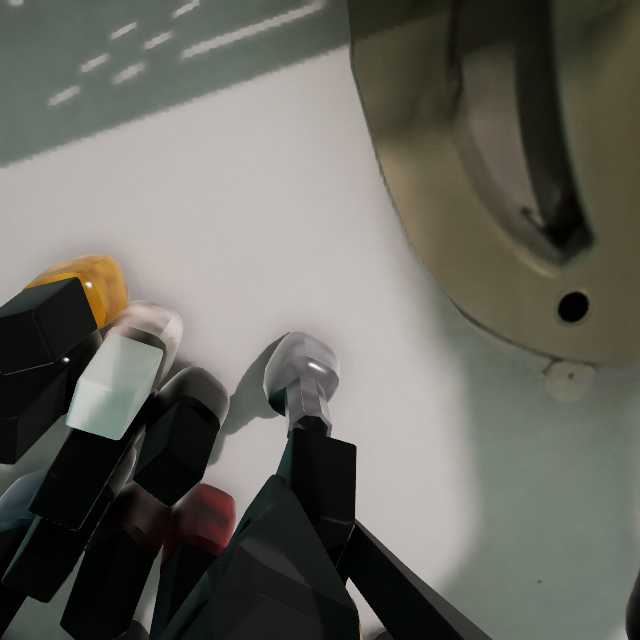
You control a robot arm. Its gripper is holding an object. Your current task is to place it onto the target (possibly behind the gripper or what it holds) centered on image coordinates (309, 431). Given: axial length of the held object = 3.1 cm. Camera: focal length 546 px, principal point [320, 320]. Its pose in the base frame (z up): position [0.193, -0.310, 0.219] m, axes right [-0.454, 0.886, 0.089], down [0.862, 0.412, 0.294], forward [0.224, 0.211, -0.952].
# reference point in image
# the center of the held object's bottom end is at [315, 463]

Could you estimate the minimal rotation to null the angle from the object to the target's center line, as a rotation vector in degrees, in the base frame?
[-4, -5, 0]
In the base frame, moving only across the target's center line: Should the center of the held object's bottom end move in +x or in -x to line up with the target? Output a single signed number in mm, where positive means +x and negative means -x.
0.5
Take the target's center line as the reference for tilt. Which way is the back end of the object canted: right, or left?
It's canted left.
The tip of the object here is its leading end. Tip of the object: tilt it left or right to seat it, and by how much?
Left by 6°
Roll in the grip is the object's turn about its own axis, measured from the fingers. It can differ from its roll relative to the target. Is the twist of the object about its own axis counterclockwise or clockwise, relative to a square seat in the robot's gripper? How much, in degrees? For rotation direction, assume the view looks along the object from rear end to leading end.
Counterclockwise, 15°
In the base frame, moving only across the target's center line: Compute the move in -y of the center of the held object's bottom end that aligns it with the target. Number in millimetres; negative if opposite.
-0.1
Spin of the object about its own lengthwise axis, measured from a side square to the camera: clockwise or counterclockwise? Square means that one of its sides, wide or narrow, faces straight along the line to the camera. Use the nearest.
Clockwise
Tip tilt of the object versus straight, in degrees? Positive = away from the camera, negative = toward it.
-2°
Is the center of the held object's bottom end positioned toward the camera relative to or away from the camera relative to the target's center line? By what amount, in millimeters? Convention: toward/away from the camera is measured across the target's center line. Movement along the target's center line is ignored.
Toward, 0.5 mm
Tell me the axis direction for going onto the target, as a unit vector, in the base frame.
[0.00, 0.00, -1.00]
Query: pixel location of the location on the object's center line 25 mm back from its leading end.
[313, 523]
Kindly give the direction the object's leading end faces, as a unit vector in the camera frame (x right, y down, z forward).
[0.01, -0.34, 0.94]
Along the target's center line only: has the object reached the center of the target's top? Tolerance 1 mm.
No
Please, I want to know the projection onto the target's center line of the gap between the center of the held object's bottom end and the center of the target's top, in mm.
20.0 mm
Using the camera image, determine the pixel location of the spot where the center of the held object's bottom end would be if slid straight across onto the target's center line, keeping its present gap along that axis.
[314, 465]
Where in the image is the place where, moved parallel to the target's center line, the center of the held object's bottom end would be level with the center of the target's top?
[310, 430]
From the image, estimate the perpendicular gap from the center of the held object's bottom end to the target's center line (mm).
0.5 mm
